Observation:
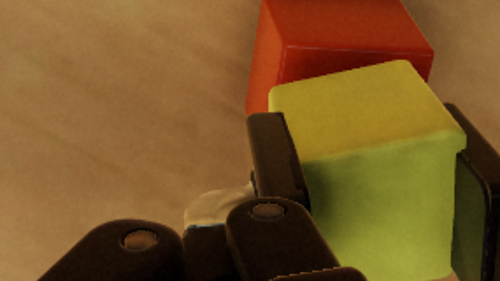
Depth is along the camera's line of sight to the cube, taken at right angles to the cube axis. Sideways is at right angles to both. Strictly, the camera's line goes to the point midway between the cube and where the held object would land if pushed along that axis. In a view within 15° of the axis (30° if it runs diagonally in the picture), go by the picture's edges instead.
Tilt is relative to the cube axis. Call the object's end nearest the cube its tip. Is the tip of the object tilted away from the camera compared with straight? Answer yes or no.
yes
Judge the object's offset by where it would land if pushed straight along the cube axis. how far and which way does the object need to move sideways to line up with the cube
3.6 mm right
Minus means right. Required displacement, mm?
-3.6 mm
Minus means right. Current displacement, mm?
3.6 mm
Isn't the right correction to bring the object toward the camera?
No
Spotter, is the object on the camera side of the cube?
Yes
